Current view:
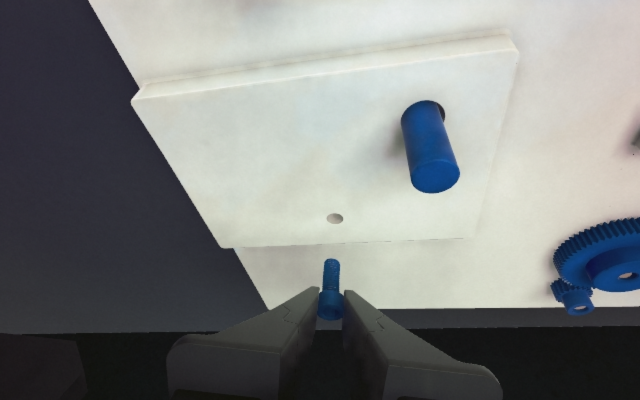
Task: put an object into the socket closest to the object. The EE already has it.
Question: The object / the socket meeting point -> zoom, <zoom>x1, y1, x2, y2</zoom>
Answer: <zoom>240, 160, 410, 330</zoom>
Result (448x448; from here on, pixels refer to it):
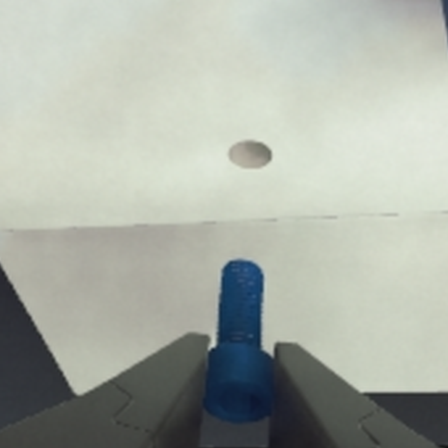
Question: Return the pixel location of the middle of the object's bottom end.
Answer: (243, 272)
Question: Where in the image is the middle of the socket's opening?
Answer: (249, 155)
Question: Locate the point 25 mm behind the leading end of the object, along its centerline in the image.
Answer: (238, 388)
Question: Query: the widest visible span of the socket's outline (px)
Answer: 43 px
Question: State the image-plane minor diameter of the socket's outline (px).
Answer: 28 px
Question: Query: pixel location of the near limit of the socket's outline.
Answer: (250, 141)
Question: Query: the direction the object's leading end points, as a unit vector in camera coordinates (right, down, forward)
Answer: [0.06, -0.63, 0.78]
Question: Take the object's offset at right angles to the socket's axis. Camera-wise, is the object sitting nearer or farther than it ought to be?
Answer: farther
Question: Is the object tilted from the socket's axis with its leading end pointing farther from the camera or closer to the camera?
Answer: Farther
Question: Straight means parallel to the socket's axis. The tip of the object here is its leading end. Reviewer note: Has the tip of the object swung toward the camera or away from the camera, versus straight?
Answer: The tip has swung 7.6° away from the camera.
